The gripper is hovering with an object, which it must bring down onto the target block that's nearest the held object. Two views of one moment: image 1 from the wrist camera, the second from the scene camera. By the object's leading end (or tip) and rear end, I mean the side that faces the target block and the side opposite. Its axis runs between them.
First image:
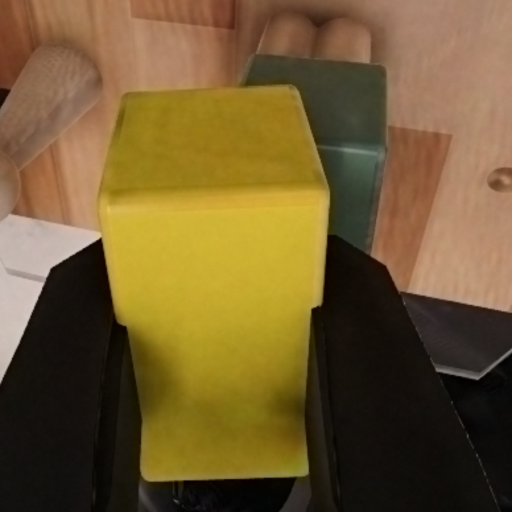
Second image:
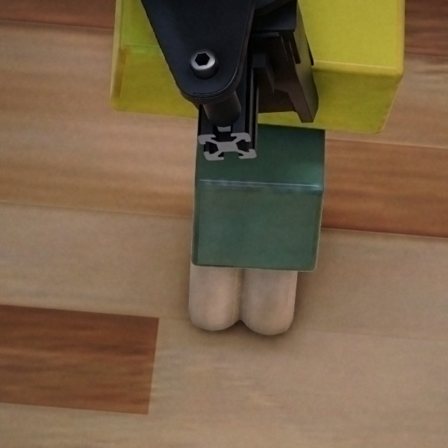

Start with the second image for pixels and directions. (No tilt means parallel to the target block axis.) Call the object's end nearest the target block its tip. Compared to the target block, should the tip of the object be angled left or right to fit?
Right.

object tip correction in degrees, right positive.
5

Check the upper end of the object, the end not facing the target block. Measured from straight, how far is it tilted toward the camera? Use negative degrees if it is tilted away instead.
15°

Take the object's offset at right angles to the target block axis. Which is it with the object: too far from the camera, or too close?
Too far from the camera, 14 mm.

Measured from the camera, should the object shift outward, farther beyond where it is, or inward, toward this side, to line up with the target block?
Inward

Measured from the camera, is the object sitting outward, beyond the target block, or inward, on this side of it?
Outward

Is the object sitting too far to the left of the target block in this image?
Yes

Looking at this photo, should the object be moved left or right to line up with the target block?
It should be moved right.

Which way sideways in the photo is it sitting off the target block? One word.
left
